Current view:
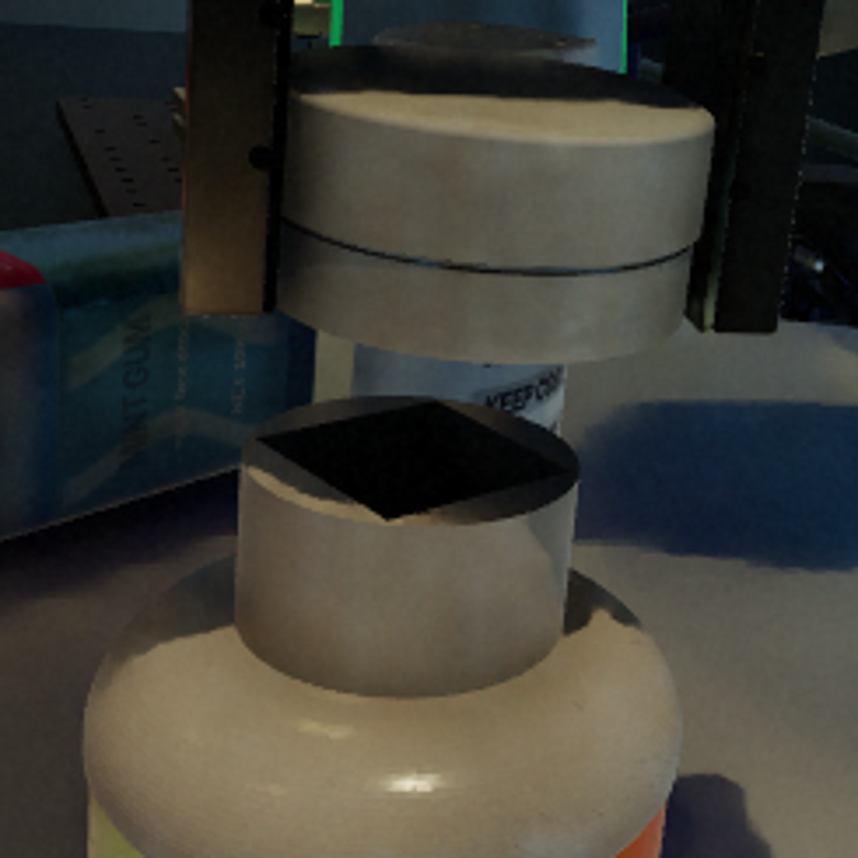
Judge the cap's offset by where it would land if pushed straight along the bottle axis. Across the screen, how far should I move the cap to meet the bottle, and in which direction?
4.5 mm to the left

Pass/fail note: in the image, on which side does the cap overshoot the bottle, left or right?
Right
